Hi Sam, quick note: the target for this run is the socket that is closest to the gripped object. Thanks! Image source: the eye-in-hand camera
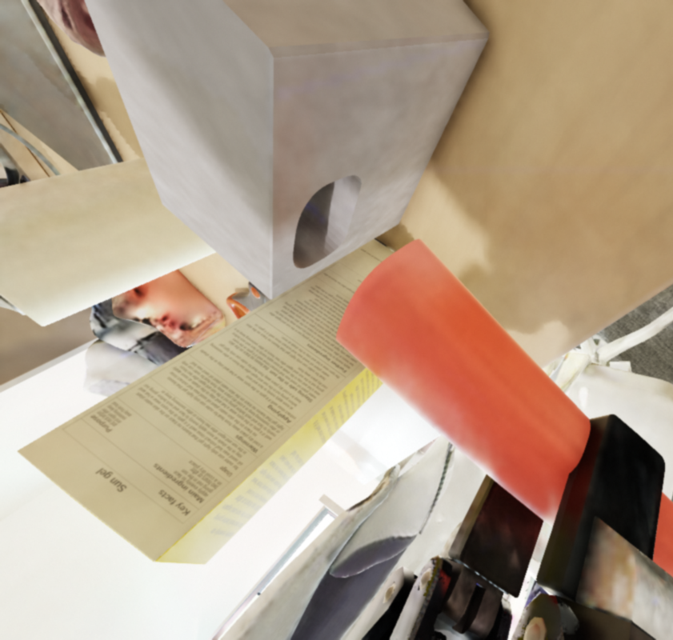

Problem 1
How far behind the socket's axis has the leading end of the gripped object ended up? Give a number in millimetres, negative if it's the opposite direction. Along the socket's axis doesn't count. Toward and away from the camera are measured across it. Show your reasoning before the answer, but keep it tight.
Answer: Leading end at (374, 294), socket at (325, 227)
Gap along the axis ≈ 30.3 mm
Pushed straight in, it lands at (278, 204)
Its miss has a component of 47.2 px toward the viewer
Scale that way ≈ 1.77 px/mm
Offset = 47.2 / 1.77 = 26.7 mm
=> -26.7
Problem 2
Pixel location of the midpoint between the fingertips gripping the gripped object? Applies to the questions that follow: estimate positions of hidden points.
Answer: (573, 444)
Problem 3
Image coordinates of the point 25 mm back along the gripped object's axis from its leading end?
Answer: (446, 362)
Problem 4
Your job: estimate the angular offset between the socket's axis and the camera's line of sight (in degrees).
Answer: 68°
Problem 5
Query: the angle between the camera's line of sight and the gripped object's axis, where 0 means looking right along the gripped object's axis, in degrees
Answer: 80°
